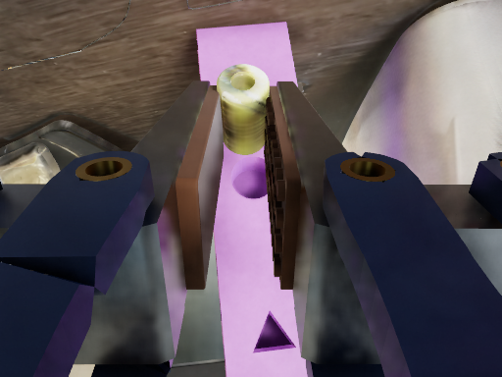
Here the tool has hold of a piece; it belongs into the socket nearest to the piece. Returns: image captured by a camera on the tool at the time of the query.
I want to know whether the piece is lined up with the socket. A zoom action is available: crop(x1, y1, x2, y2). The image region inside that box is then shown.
crop(140, 70, 340, 270)
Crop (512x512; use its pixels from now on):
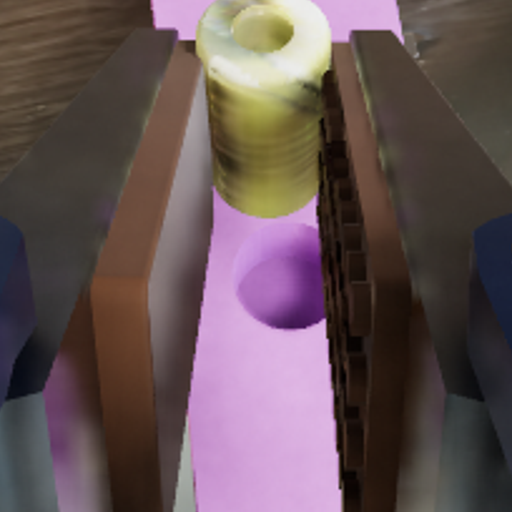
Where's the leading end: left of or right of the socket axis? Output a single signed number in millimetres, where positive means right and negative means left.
-3.1
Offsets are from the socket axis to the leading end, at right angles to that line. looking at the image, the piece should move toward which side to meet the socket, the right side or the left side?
the right side
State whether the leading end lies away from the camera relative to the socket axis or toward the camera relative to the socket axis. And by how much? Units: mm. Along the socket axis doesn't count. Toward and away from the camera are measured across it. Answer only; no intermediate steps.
Away, 1.5 mm
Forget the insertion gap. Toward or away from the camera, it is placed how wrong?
Too far away from the camera
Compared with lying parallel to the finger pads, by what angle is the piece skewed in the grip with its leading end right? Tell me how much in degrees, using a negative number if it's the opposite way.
0
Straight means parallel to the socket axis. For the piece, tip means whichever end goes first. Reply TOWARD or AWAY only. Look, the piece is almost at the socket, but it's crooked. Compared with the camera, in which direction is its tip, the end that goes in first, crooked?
TOWARD
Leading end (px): [267, 175]
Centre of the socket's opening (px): [288, 275]
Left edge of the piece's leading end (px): [210, 174]
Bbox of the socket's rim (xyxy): [232, 223, 345, 330]
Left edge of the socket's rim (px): [230, 273]
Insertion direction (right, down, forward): [-0.02, 0.31, 0.95]
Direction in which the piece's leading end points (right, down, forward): [0.00, 0.49, 0.87]
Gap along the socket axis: 28.9 mm
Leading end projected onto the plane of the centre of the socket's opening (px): [267, 264]
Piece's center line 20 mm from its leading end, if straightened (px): [267, 82]
